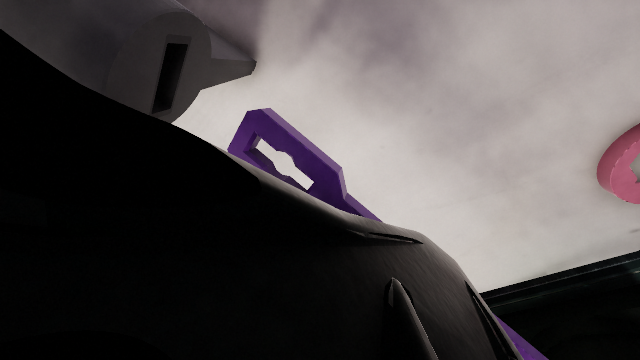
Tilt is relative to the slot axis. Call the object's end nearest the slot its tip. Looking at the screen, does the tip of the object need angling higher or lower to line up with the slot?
Lower
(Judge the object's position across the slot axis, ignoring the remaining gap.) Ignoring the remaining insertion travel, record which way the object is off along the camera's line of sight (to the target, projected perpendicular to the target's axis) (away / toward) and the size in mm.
Toward, 4 mm
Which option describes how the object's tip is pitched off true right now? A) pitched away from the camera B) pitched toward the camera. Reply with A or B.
A
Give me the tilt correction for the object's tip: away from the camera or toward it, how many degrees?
Toward the camera, 9°
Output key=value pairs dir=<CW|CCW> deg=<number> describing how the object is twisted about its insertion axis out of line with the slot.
dir=CW deg=2
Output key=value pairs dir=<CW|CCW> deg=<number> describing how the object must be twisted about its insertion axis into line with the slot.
dir=CCW deg=2
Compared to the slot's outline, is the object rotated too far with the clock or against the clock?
with
